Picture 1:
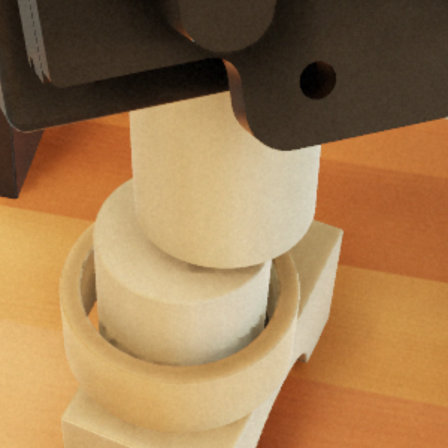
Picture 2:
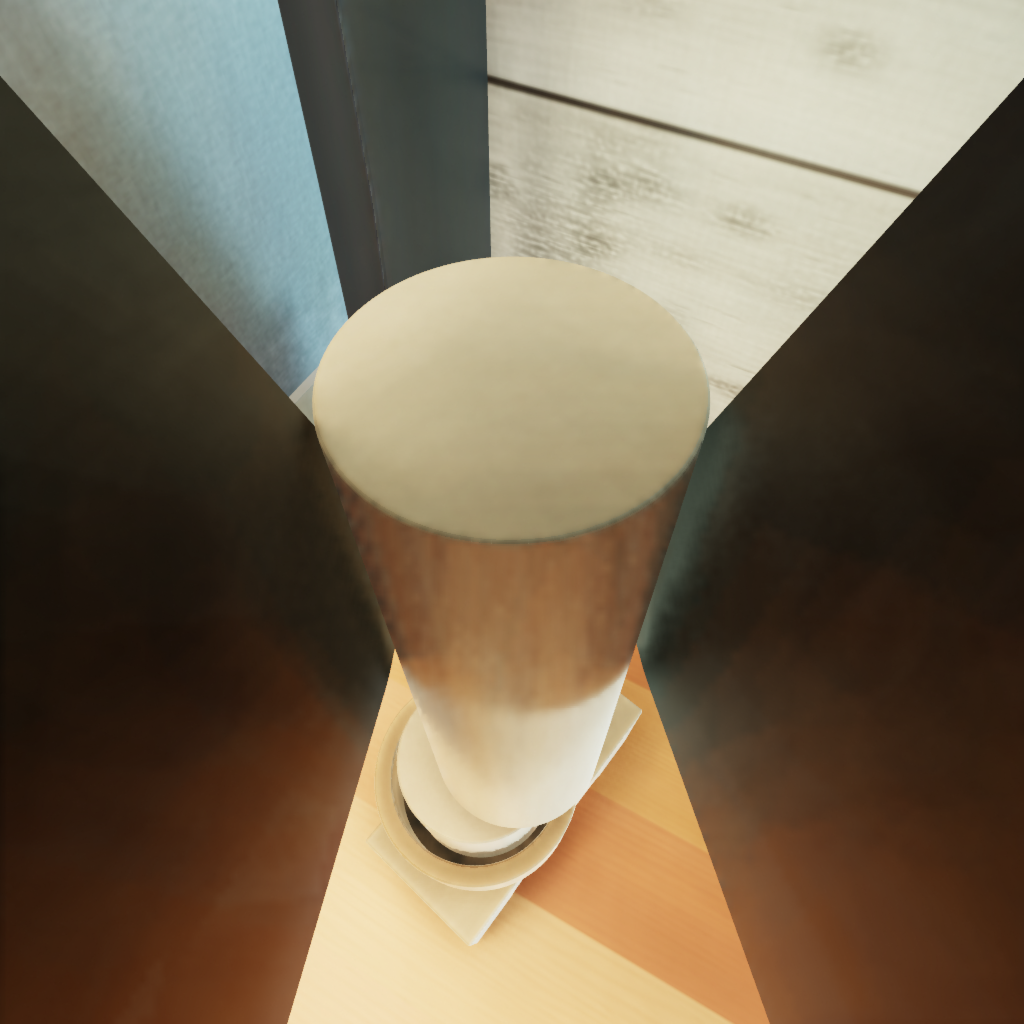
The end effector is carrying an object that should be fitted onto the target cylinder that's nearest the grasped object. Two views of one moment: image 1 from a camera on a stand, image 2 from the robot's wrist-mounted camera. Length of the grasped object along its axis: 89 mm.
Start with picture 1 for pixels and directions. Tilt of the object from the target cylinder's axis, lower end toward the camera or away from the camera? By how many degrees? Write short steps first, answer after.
If it were straight, the object would be seen about 41° from end-on
It's seen about 45° from end-on
Its top leans 45 - 41 = 4° away from the camera, so its lower end points toward the camera
Final answer: 4° toward
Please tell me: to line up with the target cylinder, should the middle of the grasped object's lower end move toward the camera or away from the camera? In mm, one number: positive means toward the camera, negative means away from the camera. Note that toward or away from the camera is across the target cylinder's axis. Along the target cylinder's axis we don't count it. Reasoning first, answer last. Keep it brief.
Lower end at (224, 203), target cylinder at (183, 230)
Gap along the axis ≈ 2.4 mm
Pushed straight on, it lands at (223, 212)
Its miss has a component of 19.2 px away from the camera
Scale that way ≈ 4.76 px/mm
Offset = 19.2 / 4.76 = 4.0 mm
Final answer: 4.0
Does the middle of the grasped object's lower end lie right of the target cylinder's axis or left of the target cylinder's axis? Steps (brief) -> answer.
Lower end at (224, 203), target cylinder at (183, 230)
Gap along the axis ≈ 2.4 mm
Pushed straight on, it lands at (223, 212)
Its miss has a component of 39.8 px right
Scale that way ≈ 6.25 px/mm
Offset = 39.8 / 6.25 = 6.4 mm
Final answer: right
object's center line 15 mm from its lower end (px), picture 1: (225, 133)
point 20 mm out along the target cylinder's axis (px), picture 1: (185, 143)
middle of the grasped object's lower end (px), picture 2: (517, 741)
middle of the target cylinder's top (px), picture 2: (476, 755)
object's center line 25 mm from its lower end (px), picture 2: (516, 691)
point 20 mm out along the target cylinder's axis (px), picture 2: (470, 728)
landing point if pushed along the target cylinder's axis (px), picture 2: (517, 744)
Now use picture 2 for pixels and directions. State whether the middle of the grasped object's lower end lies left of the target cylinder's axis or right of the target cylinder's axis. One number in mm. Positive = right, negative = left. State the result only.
7.3
